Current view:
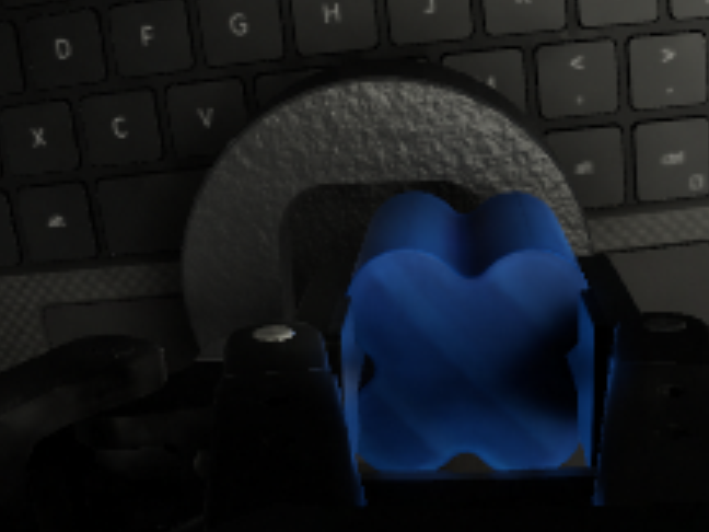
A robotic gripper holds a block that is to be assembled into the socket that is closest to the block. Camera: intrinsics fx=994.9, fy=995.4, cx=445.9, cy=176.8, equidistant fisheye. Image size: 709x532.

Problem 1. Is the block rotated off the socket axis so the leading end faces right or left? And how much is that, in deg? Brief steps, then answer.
Leading end at [463, 286]
30 mm back along its center line: [467, 341]
If it were straight, that would be at [471, 355]
The difference has a component of 4.6 px left
At about 6.41 px/mm, that's 4.6 / 6.41 = 0.7 mm
Its tail end leans asin(0.7 / 30) = 1° that way, so its leading end points right
Answer: right, 1°

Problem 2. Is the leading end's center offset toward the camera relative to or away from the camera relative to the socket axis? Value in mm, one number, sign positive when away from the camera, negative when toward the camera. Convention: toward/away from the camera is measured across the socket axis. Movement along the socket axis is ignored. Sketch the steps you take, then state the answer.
Leading end at [463, 286], socket at [386, 285]
Gap along the axis ≈ 3.9 mm
Pushed straight in, it lands at [462, 278]
Its miss has a component of 5.5 px toward the camera
Scale that way ≈ 4.95 px/mm
Offset = 5.5 / 4.95 = 1.1 mm
Answer: -1.1

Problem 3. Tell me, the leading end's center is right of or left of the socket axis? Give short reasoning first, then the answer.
Leading end at [463, 286], socket at [386, 285]
Gap along the axis ≈ 3.9 mm
Pushed straight in, it lands at [462, 278]
Its miss has a component of 75.9 px right
Scale that way ≈ 5.32 px/mm
Offset = 75.9 / 5.32 = 14.3 mm
Answer: right

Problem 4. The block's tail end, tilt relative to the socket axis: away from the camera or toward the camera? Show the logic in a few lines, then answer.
If it were straight, the block would be seen about 21° from end-on
It's seen about 17° from end-on
Its tail end leans 21 - 17 = 4° toward the camera, so its leading end points away from the camera
Answer: toward
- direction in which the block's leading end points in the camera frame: [0.00, -0.18, 0.98]
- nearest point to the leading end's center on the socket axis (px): [386, 293]
